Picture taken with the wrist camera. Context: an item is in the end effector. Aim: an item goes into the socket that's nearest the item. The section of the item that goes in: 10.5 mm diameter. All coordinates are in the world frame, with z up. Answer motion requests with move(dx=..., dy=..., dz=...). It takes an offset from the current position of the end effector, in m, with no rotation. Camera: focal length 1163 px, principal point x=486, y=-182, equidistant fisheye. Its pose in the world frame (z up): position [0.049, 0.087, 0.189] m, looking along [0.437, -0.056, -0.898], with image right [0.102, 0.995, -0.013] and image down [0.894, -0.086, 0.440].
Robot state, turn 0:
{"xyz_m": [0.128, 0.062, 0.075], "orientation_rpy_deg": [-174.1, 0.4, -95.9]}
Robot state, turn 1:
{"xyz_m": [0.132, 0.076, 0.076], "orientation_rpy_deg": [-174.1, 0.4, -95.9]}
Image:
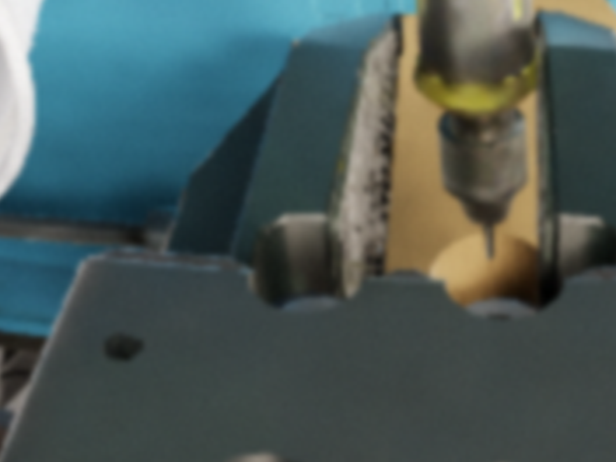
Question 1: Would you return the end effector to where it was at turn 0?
move(dx=-0.004, dy=-0.014, dz=-0.001)
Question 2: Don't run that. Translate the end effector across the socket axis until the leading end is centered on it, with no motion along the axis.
move(dx=0.000, dy=0.000, dz=0.000)
